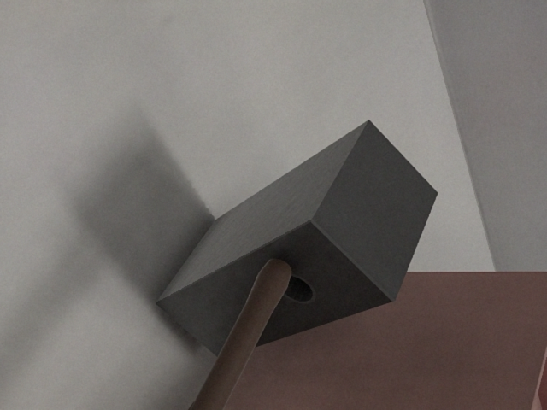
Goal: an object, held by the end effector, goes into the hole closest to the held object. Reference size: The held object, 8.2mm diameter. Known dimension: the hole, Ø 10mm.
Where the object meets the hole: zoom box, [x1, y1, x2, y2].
[170, 210, 360, 400]
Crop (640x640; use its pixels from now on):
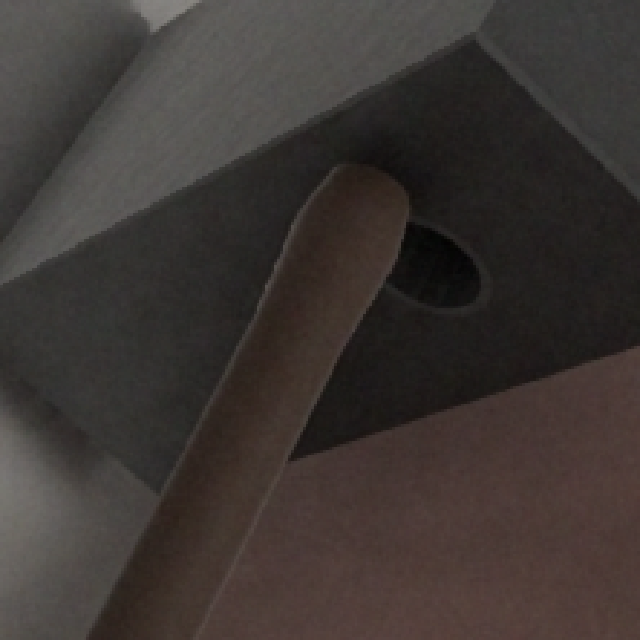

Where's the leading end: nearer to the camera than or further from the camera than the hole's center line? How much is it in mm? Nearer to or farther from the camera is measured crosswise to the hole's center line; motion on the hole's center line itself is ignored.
nearer, 7.2 mm

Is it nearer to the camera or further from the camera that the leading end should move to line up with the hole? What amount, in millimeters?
further, 7.2 mm

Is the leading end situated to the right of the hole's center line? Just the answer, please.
no

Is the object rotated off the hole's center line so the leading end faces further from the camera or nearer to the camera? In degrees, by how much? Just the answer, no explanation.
nearer, 1 degree

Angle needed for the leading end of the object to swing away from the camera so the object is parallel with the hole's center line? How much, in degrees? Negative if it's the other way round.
1

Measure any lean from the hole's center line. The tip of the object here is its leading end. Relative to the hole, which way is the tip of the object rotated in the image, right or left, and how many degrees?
Left, 2 degrees

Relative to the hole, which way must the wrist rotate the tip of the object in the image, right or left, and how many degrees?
Right, 2 degrees
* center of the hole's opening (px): [423, 265]
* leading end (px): [369, 192]
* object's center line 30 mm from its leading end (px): [204, 515]
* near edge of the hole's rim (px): [442, 233]
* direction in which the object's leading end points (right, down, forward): [0.39, -0.68, 0.63]
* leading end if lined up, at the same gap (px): [416, 278]
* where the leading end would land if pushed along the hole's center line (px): [377, 179]
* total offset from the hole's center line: 9.7 mm
